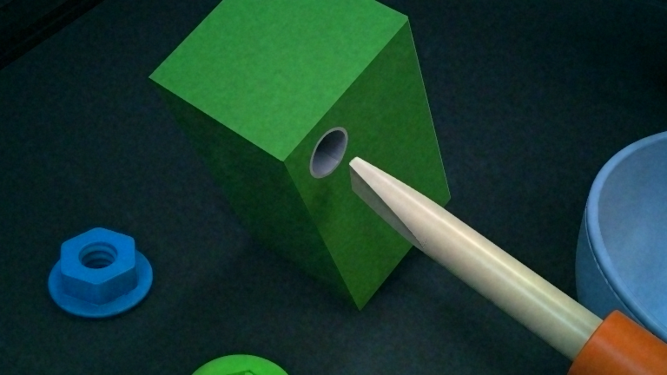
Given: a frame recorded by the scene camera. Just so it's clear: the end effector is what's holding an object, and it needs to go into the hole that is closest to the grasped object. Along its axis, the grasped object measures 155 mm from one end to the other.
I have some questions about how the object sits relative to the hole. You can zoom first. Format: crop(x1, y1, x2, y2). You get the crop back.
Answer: crop(250, 50, 540, 340)
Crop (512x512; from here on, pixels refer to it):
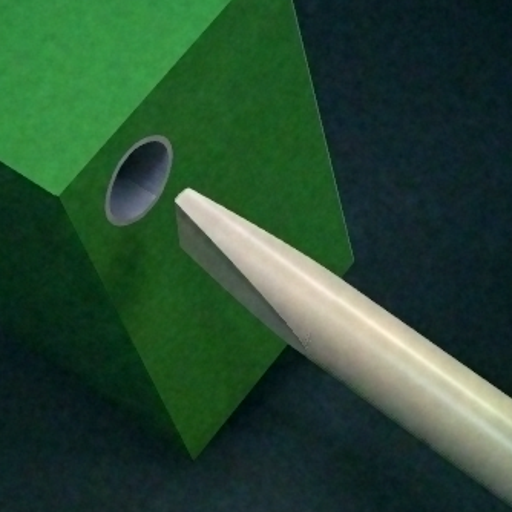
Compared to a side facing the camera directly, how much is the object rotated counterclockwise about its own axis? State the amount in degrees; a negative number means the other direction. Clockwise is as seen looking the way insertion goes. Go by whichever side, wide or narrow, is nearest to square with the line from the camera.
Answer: -24
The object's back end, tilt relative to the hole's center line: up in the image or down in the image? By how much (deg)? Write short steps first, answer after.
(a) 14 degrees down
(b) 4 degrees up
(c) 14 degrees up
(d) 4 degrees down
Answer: Leading end at (182, 216)
50 mm back along its center line: (446, 406)
If it were straight, that would be at (455, 382)
The difference has a component of 24.9 px down in the image
At about 7.16 px/mm, that's 24.9 / 7.16 = 3.5 mm
Its back end leans asin(3.5 / 50) = 4° that way, so its leading end points up in the image
=> d
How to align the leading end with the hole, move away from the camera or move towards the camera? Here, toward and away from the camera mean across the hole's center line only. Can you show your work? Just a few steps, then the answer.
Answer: Leading end at (182, 216), hole at (139, 181)
Gap along the axis ≈ 6.8 mm
Pushed straight in, it lands at (148, 195)
Its miss has a component of 15.8 px away from the camera
Scale that way ≈ 3.16 px/mm
Offset = 15.8 / 3.16 = 5.0 mm
=> Towards
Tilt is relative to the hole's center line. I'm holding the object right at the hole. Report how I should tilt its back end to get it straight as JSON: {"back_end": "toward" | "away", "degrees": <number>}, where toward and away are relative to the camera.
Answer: {"back_end": "toward", "degrees": 4}
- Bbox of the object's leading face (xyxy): [171, 184, 191, 246]
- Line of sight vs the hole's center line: 61 degrees
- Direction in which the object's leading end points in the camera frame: [-0.74, -0.54, 0.41]
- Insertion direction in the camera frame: [-0.75, -0.47, 0.47]
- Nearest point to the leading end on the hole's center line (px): (173, 201)
